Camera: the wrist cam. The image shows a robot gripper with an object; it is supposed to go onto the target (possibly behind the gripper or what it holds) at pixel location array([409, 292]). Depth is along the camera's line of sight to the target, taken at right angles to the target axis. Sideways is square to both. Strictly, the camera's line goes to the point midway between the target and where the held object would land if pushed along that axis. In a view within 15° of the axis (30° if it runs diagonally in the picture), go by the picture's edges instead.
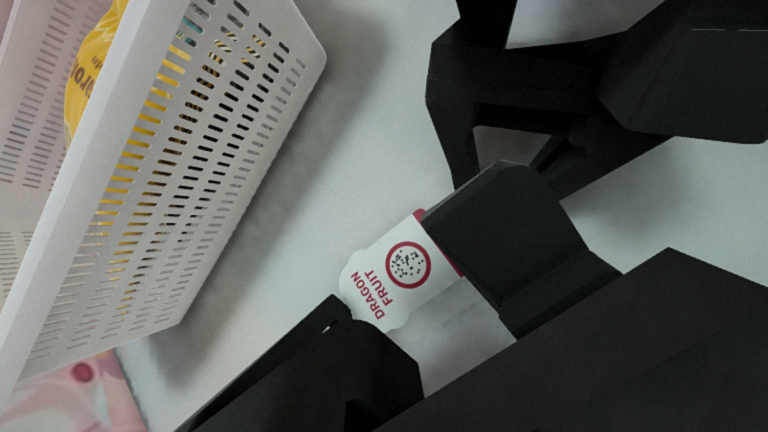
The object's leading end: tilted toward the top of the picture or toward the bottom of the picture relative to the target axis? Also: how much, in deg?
5 deg up
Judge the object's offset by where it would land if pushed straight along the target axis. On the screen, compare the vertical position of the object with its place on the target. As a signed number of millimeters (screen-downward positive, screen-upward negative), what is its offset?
-11.0 mm
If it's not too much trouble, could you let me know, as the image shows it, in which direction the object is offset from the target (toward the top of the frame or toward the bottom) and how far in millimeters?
Toward the top of the frame, 11.0 mm
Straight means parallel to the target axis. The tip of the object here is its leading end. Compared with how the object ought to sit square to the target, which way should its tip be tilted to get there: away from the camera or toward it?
Toward it
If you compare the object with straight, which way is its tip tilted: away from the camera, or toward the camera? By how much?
Away from the camera, 4 degrees
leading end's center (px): [394, 275]
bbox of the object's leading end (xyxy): [330, 206, 472, 341]
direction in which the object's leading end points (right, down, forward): [0.34, 0.07, 0.94]
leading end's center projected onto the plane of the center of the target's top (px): [408, 271]
